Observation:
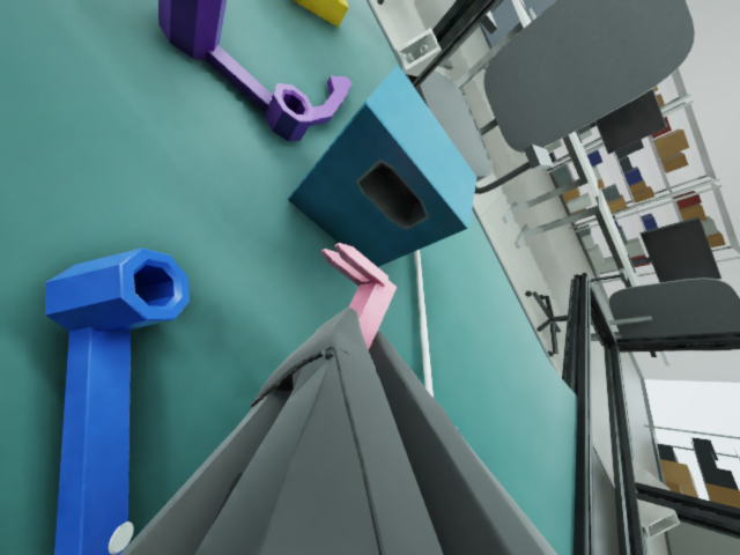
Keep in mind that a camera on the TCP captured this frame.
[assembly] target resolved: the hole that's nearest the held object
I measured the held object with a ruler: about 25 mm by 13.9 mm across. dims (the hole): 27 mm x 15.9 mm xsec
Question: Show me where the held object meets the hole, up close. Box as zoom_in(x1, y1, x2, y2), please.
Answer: zoom_in(270, 130, 500, 360)
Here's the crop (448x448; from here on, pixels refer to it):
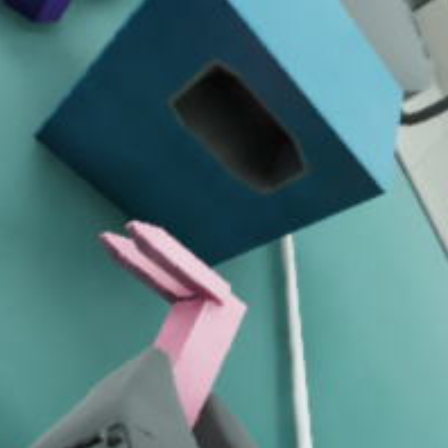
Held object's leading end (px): [178, 267]
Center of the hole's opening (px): [241, 135]
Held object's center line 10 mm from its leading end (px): [151, 319]
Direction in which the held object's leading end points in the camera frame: [0.42, -0.83, 0.38]
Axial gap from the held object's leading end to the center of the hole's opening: 34 mm
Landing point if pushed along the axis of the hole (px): [235, 142]
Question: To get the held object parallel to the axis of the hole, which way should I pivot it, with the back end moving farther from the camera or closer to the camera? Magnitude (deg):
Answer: 11° closer
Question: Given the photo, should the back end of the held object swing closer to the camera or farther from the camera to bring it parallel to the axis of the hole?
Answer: Closer
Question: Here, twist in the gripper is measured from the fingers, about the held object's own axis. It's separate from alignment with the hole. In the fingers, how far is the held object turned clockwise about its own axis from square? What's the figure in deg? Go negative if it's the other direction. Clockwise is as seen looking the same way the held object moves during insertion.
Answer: 2
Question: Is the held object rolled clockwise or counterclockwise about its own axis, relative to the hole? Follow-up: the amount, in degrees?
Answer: 1° clockwise
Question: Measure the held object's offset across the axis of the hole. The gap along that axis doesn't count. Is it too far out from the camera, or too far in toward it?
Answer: Too far out from the camera, 2 mm.
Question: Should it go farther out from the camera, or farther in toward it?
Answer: Farther in toward the camera, 2 mm.
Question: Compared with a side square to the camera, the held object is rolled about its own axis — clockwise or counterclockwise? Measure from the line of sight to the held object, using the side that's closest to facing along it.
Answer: Clockwise
